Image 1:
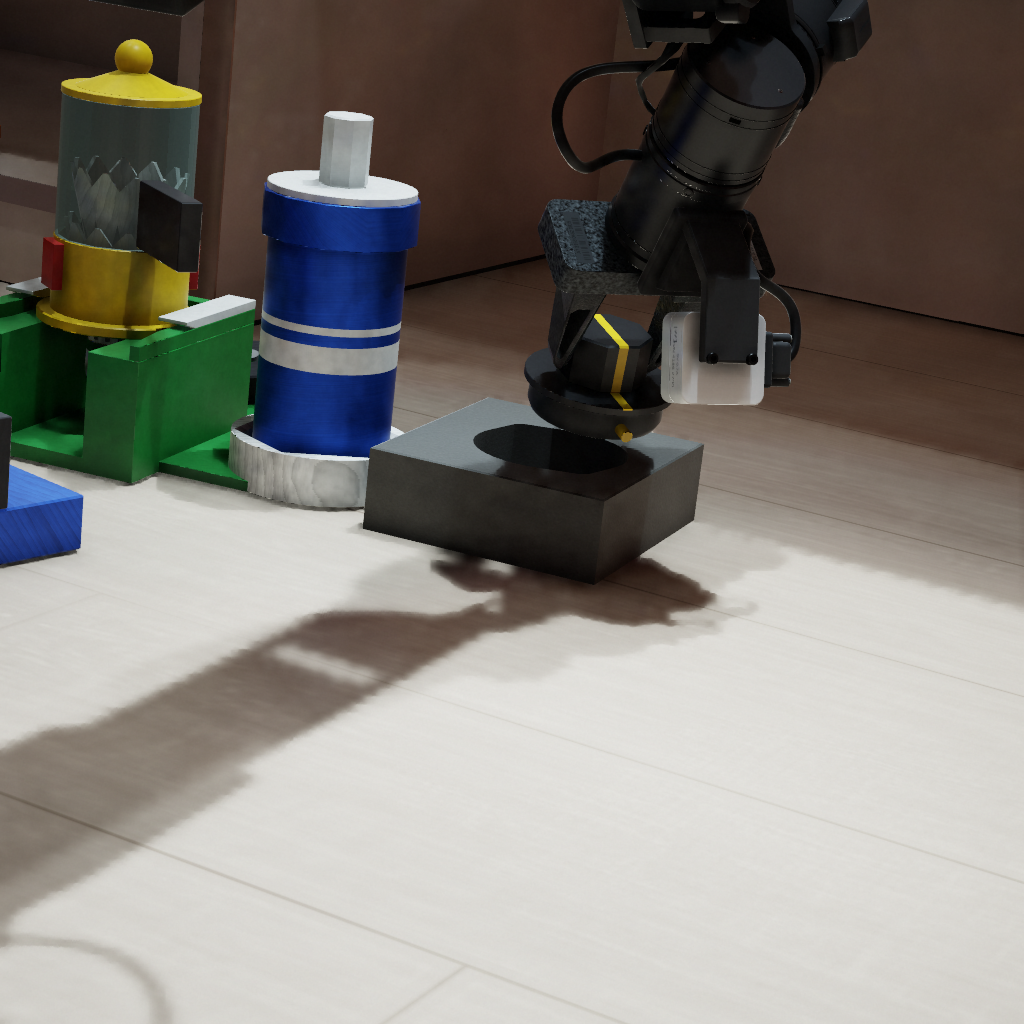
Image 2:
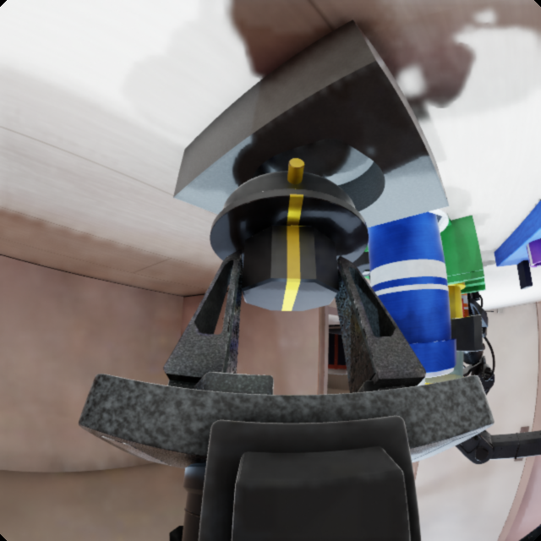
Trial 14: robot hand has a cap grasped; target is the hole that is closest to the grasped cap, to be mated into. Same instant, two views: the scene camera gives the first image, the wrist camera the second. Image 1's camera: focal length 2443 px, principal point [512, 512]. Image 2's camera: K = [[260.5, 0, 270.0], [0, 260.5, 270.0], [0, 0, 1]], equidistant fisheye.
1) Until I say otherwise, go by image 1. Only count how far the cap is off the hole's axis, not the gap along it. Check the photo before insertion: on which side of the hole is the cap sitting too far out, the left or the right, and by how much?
The right, 19.6 mm

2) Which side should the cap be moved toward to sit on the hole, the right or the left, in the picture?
left

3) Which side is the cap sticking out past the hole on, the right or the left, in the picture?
right

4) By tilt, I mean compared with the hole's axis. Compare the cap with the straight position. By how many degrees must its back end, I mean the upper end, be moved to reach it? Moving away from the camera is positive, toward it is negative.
+9°

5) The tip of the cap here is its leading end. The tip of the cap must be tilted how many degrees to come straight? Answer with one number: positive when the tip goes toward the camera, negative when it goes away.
+9°

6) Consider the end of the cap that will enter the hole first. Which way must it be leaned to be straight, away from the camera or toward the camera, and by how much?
Toward the camera, 9°

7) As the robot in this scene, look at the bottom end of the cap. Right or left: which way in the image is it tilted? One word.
left

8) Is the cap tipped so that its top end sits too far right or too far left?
right
